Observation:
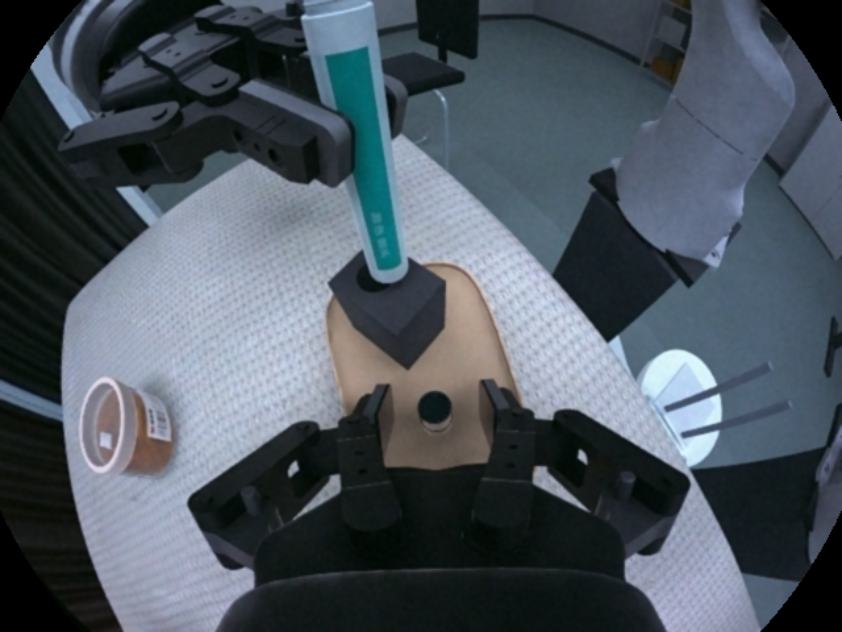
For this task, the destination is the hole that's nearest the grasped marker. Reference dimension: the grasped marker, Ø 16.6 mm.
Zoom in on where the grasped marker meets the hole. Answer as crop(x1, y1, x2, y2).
crop(270, 120, 500, 350)
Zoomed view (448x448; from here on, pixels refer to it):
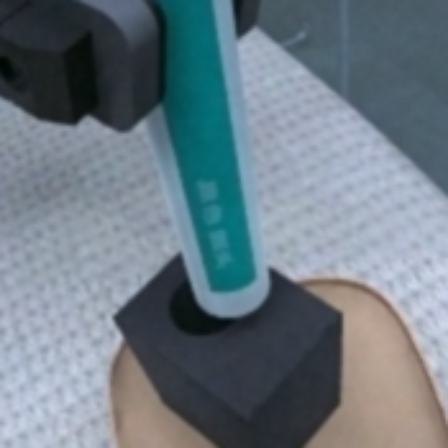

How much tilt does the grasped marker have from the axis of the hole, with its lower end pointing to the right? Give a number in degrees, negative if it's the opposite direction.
-1.0

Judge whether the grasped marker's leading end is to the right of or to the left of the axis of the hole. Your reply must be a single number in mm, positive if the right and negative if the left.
7

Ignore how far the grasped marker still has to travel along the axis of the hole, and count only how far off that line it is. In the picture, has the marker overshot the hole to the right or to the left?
It has overshot to the right.

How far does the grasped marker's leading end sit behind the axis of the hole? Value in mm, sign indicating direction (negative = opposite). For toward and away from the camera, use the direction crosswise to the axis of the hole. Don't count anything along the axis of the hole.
-6

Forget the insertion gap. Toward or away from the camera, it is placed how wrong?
Too much toward the camera
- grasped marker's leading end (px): (232, 286)
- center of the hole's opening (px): (205, 303)
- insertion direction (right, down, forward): [0.06, 0.43, 0.90]
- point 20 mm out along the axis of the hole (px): (188, 253)
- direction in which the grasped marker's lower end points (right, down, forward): [0.04, 0.44, 0.90]
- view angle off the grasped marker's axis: 35.5 degrees
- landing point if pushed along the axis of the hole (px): (239, 316)
